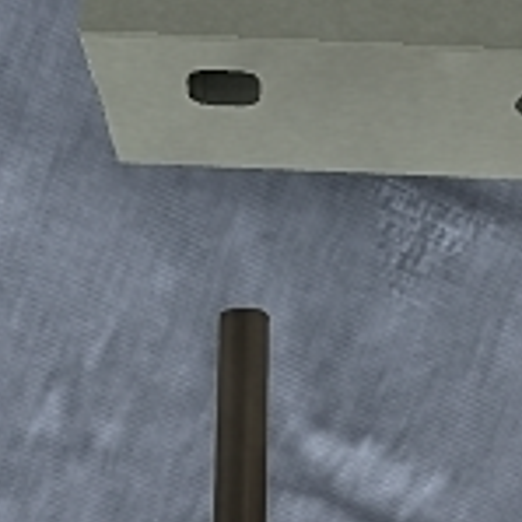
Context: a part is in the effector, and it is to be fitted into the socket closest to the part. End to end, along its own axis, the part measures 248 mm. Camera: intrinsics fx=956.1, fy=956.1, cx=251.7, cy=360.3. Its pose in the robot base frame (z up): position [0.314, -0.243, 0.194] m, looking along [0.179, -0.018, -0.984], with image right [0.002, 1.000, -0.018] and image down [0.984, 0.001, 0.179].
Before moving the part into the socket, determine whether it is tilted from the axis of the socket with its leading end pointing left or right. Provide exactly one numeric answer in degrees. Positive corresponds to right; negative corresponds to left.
-1

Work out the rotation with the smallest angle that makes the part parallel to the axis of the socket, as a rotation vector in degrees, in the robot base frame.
[1, 1, -1]

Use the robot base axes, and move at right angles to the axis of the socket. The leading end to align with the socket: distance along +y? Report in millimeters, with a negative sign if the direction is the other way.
-4.0

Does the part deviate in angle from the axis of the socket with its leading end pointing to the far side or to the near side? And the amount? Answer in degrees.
Far side, 1 degree

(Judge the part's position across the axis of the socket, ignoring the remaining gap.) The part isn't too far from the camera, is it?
No, it isn't.

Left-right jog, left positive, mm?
3.9 mm

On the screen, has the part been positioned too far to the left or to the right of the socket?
It has been positioned too far to the right.

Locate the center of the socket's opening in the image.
[224, 88]

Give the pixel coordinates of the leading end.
[243, 313]

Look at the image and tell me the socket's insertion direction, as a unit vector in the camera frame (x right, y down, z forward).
[0.04, -0.98, 0.20]

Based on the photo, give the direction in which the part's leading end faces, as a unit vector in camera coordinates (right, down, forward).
[0.02, -0.98, 0.22]

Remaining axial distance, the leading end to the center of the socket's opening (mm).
31.5 mm

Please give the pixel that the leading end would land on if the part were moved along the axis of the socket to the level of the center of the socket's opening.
[254, 79]

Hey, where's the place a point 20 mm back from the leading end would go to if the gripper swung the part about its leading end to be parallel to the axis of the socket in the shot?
[236, 475]
